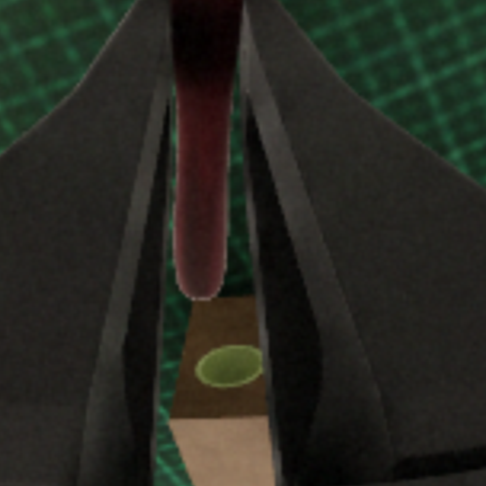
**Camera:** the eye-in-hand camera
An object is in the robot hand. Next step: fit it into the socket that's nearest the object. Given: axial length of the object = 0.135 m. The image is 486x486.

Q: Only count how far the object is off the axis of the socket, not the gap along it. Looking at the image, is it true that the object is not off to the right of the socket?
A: Yes
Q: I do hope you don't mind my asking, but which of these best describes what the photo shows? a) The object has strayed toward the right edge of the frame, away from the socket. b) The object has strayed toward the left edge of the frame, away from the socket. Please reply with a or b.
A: b
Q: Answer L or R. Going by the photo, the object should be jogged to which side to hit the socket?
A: R
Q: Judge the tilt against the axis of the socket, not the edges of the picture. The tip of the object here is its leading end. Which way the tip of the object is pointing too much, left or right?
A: It points too much to the left.
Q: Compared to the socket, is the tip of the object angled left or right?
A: Left.
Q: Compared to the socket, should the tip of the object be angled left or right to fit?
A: Right.
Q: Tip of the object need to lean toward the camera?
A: Yes
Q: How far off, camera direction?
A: 3.8 mm too close to the camera.
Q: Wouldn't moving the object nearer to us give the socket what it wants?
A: No
